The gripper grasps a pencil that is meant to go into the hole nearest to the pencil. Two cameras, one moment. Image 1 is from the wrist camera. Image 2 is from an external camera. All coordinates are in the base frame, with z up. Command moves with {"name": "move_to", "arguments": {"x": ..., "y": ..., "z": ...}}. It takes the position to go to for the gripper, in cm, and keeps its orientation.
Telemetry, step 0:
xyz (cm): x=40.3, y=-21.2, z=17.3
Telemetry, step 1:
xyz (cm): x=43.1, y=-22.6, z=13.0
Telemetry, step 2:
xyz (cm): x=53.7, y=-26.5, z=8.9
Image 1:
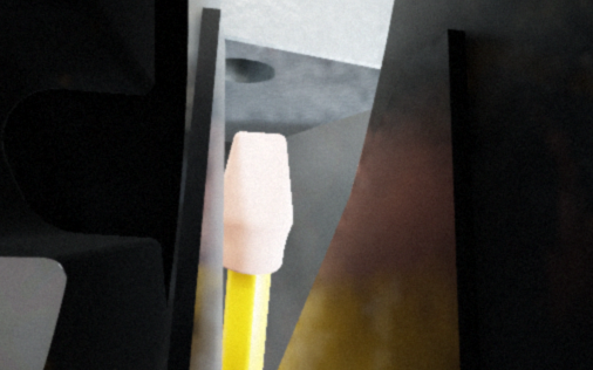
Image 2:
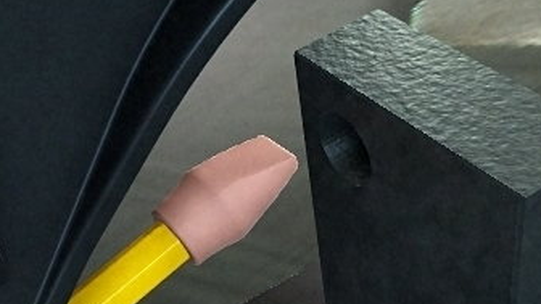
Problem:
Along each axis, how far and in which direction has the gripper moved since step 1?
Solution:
x=10.6, y=-3.9, z=-4.1
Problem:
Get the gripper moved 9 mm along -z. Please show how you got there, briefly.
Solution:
Now at x=53.7, y=-26.5, z=8.9
Move by x=0.0, y=0.0, z=-0.9
x: 53.7 + 0.0 = 53.7
y: -26.5 + 0.0 = -26.5
z: 8.9 - 0.9 = 8.0
Answer: {"name": "move_to", "arguments": {"x": 53.7, "y": -26.5, "z": 8.0}}
